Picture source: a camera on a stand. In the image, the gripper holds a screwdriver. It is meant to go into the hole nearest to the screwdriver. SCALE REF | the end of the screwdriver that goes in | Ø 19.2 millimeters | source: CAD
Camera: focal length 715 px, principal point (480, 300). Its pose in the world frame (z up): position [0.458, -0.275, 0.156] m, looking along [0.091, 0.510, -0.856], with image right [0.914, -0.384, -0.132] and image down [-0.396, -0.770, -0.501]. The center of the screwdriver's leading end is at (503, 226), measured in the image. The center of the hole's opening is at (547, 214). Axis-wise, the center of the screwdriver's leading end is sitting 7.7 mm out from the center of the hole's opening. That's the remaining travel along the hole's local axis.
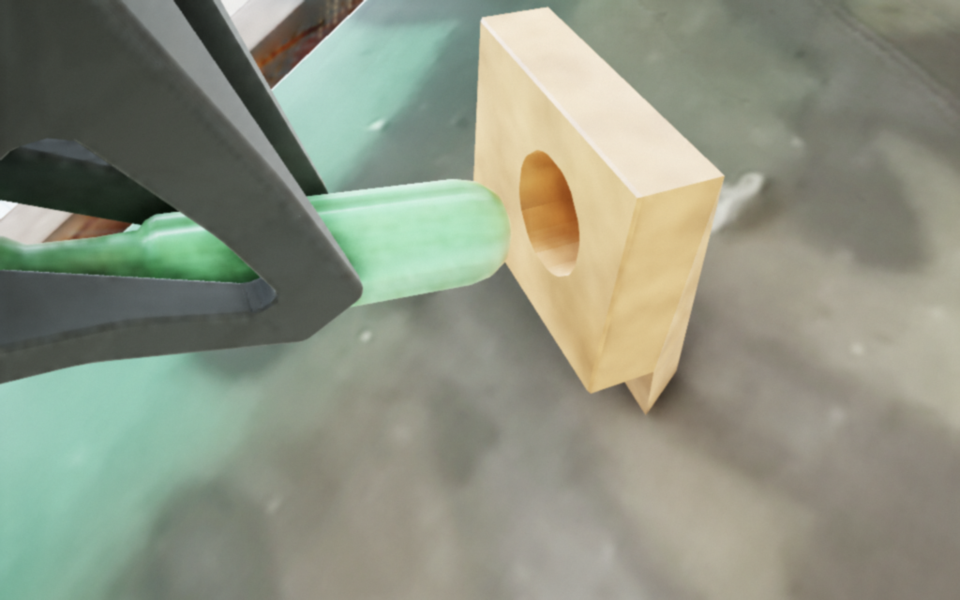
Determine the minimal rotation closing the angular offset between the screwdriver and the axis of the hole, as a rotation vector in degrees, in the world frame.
[0, -7, 1]
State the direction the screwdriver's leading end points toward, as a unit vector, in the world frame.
[0.93, -0.01, -0.37]
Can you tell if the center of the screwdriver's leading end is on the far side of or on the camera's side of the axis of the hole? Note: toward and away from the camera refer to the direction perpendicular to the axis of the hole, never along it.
Far side
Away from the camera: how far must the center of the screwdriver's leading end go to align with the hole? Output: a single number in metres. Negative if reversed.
-0.0034
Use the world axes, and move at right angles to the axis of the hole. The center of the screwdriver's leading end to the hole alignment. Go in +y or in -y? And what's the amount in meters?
-y, 0.0020 m
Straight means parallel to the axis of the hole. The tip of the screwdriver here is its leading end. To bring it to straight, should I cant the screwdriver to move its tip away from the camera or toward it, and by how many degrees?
Tip toward the camera, 5.4°
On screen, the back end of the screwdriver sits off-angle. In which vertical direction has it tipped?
Up
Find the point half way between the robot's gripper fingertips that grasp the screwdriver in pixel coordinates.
(316, 262)
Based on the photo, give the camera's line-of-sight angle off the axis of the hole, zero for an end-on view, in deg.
65.8°
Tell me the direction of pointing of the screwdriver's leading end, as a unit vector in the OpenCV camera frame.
[0.90, -0.18, 0.39]
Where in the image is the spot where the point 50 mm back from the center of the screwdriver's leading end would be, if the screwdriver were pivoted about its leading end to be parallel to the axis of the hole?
(229, 296)
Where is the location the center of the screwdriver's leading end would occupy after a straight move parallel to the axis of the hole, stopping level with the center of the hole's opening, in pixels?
(540, 216)
